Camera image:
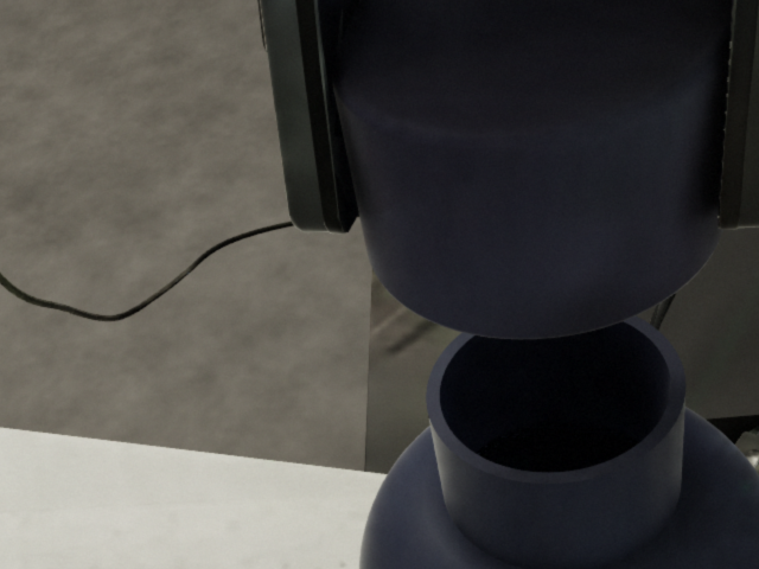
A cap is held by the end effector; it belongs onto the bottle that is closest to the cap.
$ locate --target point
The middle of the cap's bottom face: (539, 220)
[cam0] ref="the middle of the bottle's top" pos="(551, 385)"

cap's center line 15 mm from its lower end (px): (532, 117)
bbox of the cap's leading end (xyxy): [367, 115, 726, 344]
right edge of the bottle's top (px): (686, 374)
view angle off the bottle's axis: 43 degrees
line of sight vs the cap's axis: 50 degrees
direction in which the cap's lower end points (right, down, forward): [0.25, 0.63, 0.73]
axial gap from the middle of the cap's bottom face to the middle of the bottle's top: 34.1 mm
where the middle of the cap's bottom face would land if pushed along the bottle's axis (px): (552, 406)
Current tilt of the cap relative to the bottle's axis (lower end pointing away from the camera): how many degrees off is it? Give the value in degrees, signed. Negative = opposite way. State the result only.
0
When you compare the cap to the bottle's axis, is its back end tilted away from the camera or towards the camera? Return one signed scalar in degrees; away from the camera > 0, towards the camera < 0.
0
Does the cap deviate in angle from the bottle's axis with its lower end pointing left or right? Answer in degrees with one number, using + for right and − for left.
0
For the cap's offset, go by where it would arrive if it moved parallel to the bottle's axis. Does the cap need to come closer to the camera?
No.
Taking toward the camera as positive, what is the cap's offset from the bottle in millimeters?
4.1 mm
